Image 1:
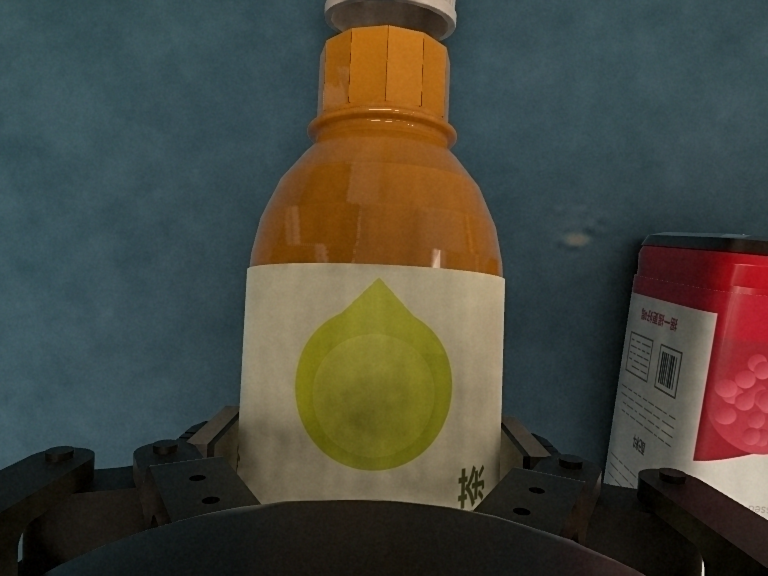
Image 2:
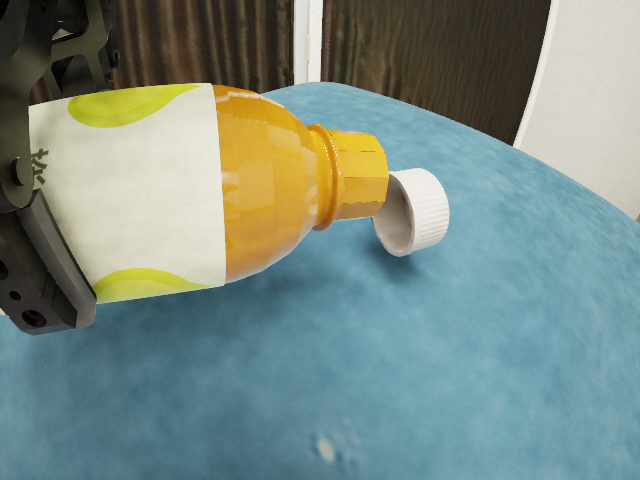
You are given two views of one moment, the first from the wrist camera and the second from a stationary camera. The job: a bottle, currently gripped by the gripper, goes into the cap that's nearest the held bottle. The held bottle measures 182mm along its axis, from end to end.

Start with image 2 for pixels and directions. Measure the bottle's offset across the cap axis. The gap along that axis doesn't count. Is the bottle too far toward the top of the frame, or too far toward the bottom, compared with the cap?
Too far toward the top

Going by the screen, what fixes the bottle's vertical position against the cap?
Bring it lower

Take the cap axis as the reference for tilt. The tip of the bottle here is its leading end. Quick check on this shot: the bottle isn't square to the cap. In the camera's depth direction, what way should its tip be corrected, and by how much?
Toward the camera, 8°

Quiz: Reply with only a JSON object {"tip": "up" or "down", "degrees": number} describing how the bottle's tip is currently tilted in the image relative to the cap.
{"tip": "down", "degrees": 6}

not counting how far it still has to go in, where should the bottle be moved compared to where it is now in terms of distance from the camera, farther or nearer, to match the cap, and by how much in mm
farther, 15.7 mm

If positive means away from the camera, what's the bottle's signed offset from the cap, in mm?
-15.7 mm
